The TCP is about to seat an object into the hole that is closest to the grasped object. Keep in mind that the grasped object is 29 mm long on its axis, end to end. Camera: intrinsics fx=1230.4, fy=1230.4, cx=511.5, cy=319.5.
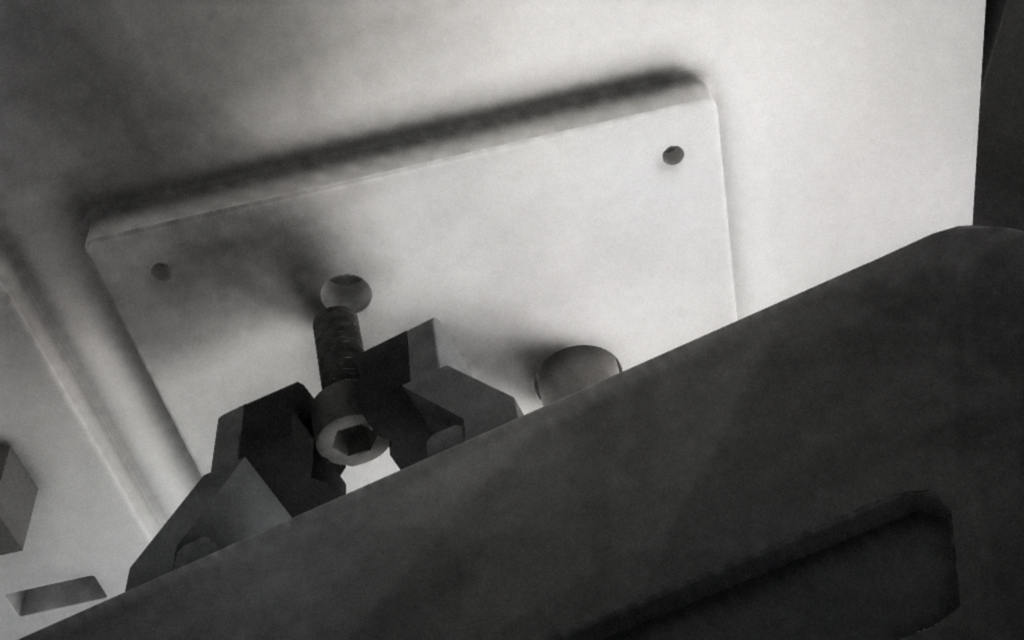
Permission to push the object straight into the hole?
No. Tilt the object's rear end 5.9° left and 5.1° to the near side, pivoting on its leading end. Shift the object 2.0 mm right and 3.8 mm to the near side. Then slide it straight in.
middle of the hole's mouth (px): (346, 295)
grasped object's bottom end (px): (335, 321)
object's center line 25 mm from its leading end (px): (352, 425)
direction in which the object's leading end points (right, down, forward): [-0.21, -0.68, 0.70]
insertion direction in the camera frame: [-0.12, -0.62, 0.78]
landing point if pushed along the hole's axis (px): (335, 312)
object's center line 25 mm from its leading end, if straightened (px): (336, 416)
